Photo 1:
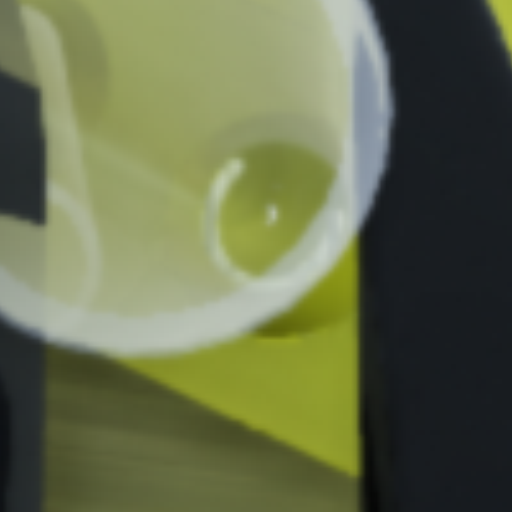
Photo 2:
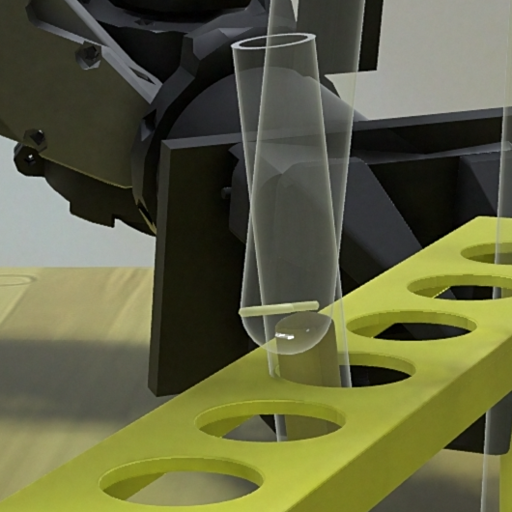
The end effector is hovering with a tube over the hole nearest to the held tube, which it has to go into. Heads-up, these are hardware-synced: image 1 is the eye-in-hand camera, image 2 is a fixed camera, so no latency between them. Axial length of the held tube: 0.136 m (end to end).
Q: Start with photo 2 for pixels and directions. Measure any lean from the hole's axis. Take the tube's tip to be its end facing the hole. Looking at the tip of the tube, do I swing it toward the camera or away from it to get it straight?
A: Away
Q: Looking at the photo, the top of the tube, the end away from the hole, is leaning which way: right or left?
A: right
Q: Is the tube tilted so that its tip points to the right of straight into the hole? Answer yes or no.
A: no
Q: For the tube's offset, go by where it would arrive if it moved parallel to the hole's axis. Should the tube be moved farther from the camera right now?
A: No
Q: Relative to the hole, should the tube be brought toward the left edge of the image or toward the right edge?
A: It should be brought toward the left edge.
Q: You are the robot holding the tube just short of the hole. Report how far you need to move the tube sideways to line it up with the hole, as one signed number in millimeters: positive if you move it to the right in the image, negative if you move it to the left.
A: -2 mm
